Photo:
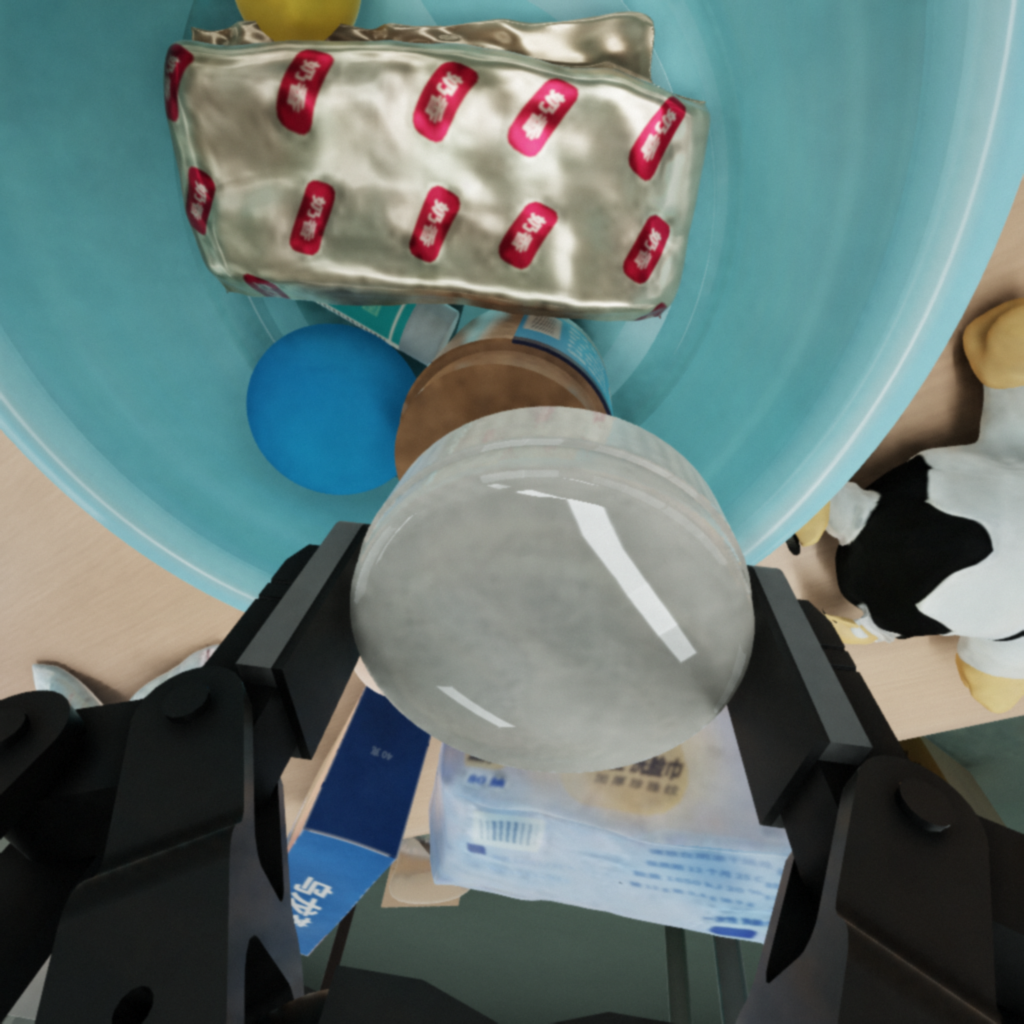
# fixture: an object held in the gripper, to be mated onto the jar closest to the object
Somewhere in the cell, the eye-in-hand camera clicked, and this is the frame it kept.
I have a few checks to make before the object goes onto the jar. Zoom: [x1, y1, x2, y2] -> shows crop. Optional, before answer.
[270, 270, 830, 830]
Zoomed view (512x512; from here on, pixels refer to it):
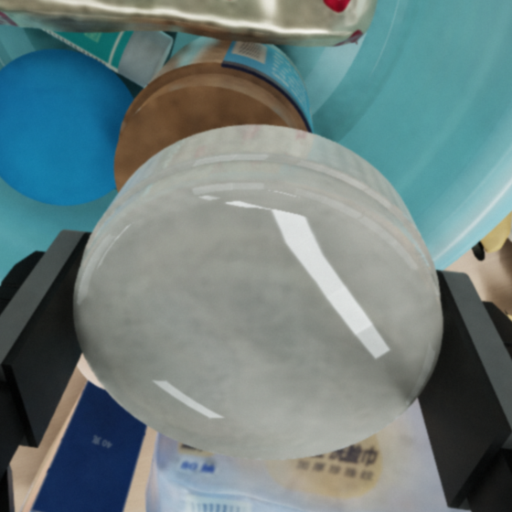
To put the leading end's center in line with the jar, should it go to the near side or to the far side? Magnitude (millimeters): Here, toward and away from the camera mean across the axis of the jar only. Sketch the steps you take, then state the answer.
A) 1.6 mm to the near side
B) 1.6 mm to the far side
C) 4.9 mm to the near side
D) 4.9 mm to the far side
Leading end at (255, 274), jar at (209, 183)
Gap along the axis ≈ 46.1 mm
Pushed straight on, it lands at (263, 180)
Its miss has a component of 13.9 px to the near side
Scale that way ≈ 2.82 px/mm
Offset = 13.9 / 2.82 = 4.9 mm
So: D
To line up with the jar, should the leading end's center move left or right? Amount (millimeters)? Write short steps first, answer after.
Leading end at (255, 274), jar at (209, 183)
Gap along the axis ≈ 46.1 mm
Pushed straight on, it lands at (263, 180)
Its miss has a component of 53.0 px right
Scale that way ≈ 3.19 px/mm
Offset = 53.0 / 3.19 = 16.6 mm
So: Left, 16.6 mm
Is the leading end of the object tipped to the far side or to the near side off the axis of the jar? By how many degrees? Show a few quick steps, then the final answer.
Leading end at (255, 274)
20 mm back along its center line: (249, 337)
If it were straight, that would be at (248, 341)
The difference has a component of 3.5 px to the near side
At about 3.74 px/mm, that's 3.5 / 3.74 = 0.9 mm
Its back end leans asin(0.9 / 20) = 3° that way, so its leading end points to the far side
So: Far side, 3°
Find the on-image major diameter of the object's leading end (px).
315 px
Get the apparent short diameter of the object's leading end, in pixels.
257 px
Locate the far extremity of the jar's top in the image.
(196, 260)
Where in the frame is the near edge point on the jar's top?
(225, 86)
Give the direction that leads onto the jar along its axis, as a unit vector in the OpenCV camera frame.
[0.12, -0.54, 0.84]
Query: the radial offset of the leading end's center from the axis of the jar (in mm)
17.3 mm
